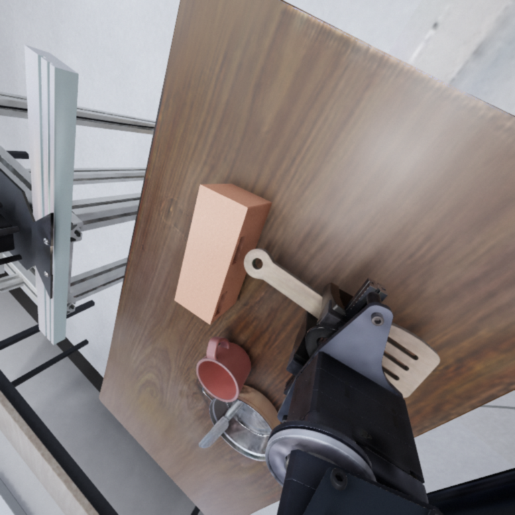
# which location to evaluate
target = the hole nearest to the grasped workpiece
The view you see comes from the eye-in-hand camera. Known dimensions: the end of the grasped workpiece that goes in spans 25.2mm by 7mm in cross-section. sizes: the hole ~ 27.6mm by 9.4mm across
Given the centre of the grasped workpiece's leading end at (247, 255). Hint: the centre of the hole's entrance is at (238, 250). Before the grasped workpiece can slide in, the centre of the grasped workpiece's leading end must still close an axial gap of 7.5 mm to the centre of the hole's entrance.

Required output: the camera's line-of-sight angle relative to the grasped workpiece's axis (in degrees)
71
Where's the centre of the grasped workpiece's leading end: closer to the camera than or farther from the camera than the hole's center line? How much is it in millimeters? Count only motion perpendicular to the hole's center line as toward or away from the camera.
Unclear from this view: somewhere between 2 mm closer and 9 mm farther. A closer look or another angle would help.
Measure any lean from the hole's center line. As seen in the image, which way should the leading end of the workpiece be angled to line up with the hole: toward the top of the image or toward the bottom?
bottom
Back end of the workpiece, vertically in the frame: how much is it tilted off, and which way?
6°, down
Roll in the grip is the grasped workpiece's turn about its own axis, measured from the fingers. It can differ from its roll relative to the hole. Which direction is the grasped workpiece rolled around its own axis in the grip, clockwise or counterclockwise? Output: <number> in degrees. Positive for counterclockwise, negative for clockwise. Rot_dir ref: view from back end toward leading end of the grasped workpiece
-12
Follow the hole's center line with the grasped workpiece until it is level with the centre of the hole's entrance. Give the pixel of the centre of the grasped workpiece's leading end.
(240, 251)
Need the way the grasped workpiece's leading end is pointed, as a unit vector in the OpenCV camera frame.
[-0.79, -0.54, 0.29]
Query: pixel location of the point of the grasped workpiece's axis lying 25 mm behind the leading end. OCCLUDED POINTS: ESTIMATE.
(270, 271)
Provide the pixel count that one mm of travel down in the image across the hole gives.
1.2
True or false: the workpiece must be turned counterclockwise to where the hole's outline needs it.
True
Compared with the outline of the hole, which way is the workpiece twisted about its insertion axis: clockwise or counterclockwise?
It's twisted clockwise.
